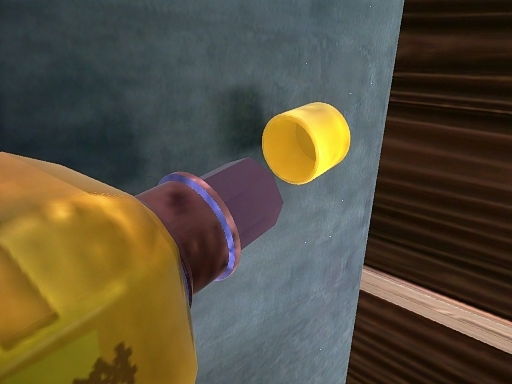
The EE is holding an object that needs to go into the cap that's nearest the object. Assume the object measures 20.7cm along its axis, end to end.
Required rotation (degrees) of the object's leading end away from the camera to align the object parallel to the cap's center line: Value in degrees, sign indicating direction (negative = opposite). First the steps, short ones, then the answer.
Leading end at (252, 193)
50 mm back along its center line: (108, 277)
If it were straight, that would be at (105, 274)
The difference has a component of 1.1 px towards the camera
At about 1.41 px/mm, that's 1.1 / 1.41 = 0.8 mm
Its tail end leans asin(0.8 / 50) = 1° that way, so its leading end points away from the camera
So: -1
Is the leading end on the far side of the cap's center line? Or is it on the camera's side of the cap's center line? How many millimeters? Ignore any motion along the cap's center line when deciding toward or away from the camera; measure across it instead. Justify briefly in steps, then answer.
Leading end at (252, 193), cap at (288, 151)
Gap along the axis ≈ 36.4 mm
Pushed straight in, it lands at (316, 157)
Its miss has a component of 21.8 px towards the camera
Scale that way ≈ 1.99 px/mm
Offset = 21.8 / 1.99 = 11.0 mm
So: 11.0 mm to the camera's side
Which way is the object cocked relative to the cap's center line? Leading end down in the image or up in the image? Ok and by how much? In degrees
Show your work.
Leading end at (252, 193)
50 mm back along its center line: (108, 277)
If it were straight, that would be at (105, 274)
The difference has a component of 4.6 px down in the image
At about 4.42 px/mm, that's 4.6 / 4.42 = 1.0 mm
Its tail end leans asin(1.0 / 50) = 1° that way, so its leading end points up in the image
So: 1° up
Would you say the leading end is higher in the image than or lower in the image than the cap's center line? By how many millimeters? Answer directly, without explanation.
7.3 mm lower
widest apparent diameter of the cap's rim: 64 px
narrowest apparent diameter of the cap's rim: 48 px
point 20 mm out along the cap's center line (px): (255, 167)
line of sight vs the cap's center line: 42°
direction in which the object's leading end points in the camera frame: [0.64, -0.38, 0.67]
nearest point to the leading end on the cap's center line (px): (223, 183)
